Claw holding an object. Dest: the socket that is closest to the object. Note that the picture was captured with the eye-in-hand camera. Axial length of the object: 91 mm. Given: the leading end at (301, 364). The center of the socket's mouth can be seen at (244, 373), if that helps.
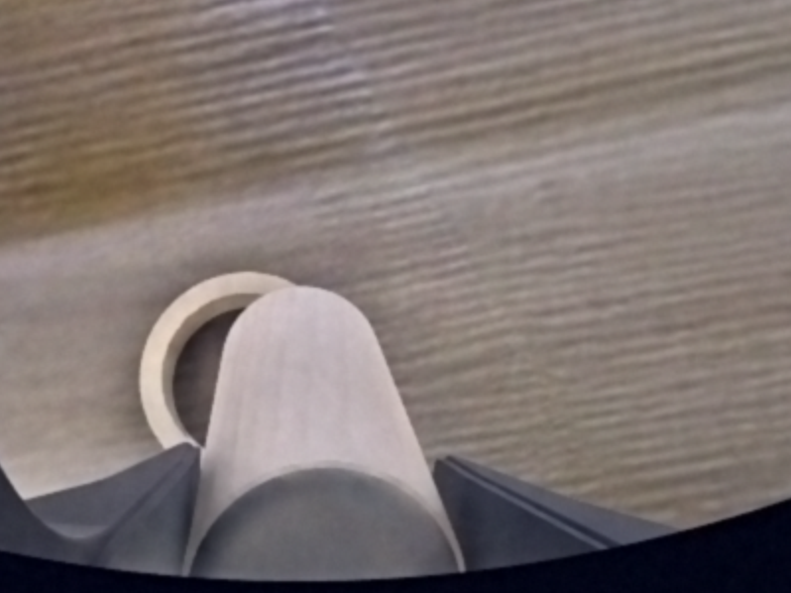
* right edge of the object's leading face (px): (380, 363)
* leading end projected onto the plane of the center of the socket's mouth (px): (302, 370)
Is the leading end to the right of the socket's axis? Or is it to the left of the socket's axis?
right
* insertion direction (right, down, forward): [0.02, 0.31, 0.95]
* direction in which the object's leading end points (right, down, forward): [-0.03, -0.10, 0.99]
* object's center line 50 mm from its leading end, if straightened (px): (293, 316)
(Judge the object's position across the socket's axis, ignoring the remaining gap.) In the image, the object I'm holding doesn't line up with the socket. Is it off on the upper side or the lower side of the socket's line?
upper
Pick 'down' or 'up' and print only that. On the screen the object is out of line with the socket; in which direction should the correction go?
down
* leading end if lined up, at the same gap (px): (240, 368)
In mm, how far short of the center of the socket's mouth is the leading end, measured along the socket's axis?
Unclear from nearly end-on: probably 0 to 21 mm. A side view would settle it.
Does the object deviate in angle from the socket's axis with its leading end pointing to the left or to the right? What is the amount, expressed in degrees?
left, 3 degrees
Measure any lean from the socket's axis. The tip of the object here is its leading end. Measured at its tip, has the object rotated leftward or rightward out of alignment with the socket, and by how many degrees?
Leftward, 3°
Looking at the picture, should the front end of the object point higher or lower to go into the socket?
lower
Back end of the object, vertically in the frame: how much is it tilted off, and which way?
23°, down
